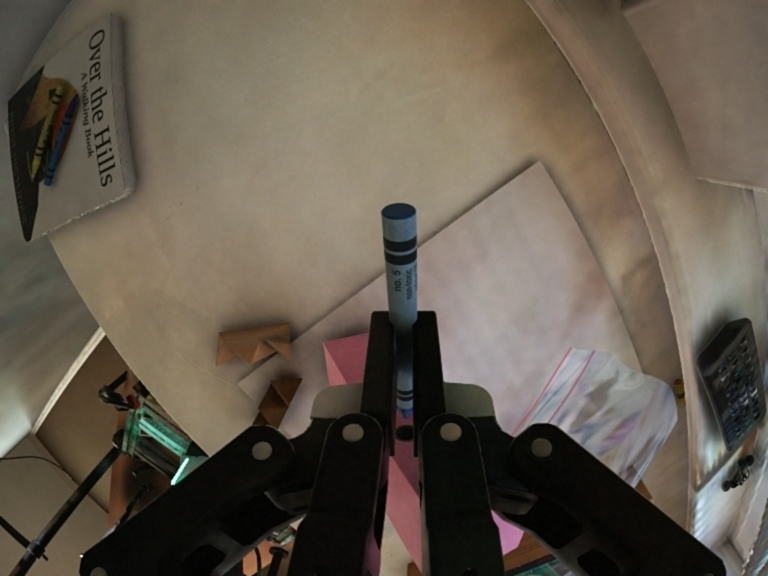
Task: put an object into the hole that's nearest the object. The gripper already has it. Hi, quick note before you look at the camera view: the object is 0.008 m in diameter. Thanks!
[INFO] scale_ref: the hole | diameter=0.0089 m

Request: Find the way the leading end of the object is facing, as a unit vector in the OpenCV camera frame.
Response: [0.06, 0.77, 0.64]

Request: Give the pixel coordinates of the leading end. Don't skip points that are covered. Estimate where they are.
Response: (406, 416)

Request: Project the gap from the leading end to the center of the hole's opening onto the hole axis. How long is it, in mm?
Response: 9.4 mm

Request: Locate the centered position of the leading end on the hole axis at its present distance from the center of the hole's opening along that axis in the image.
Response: (406, 416)

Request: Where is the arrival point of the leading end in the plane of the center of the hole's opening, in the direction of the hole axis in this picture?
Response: (406, 433)

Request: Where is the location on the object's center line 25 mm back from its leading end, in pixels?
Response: (405, 382)

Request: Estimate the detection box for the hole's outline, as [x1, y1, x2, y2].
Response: [396, 426, 416, 440]

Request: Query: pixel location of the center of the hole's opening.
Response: (406, 433)

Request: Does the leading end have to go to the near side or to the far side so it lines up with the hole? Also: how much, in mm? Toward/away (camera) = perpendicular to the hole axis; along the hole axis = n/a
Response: 0.2 mm to the far side

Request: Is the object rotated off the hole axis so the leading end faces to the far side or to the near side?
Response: Far side

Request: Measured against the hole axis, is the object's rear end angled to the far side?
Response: No
